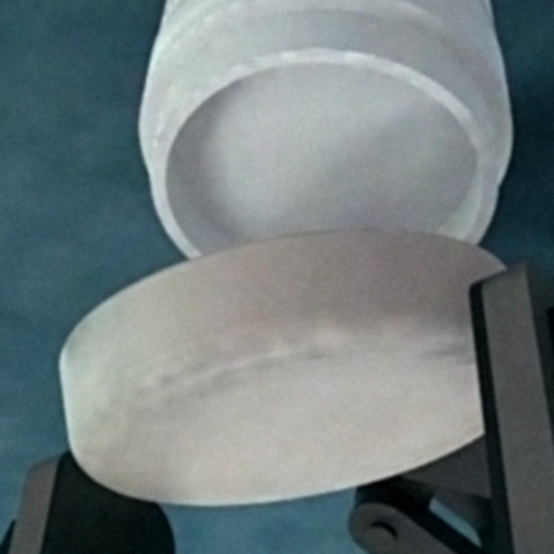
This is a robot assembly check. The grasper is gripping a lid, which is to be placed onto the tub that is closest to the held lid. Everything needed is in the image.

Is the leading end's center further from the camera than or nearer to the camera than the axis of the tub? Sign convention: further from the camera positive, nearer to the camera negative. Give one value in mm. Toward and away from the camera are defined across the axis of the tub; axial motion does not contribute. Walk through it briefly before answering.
Leading end at (288, 335), tub at (322, 189)
Gap along the axis ≈ 16.1 mm
Pushed straight on, it lands at (293, 241)
Its miss has a component of 53.3 px further from the camera
Scale that way ≈ 5.71 px/mm
Offset = 53.3 / 5.71 = 9.3 mm
Answer: 9.3
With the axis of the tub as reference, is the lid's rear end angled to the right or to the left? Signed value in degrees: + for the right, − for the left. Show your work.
Leading end at (288, 335)
10 mm back along its center line: (303, 414)
If it were straight, that would be at (285, 401)
The difference has a component of 19.0 px to the right
At about 8.61 px/mm, that's 19.0 / 8.61 = 2.2 mm
Its rear end leans asin(2.2 / 10) = 13° that way, so its leading end points to the left
Answer: 13
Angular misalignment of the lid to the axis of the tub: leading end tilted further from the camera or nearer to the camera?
nearer
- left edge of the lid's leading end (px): (61, 371)
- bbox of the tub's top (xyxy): [151, 51, 494, 308]
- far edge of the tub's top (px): (316, 310)
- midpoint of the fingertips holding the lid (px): (307, 431)
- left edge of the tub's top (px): (149, 181)
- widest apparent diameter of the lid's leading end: 460 px
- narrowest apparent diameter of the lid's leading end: 177 px
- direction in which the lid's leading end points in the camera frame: [-0.16, -0.81, 0.57]
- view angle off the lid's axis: 68°
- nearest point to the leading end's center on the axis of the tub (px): (320, 282)
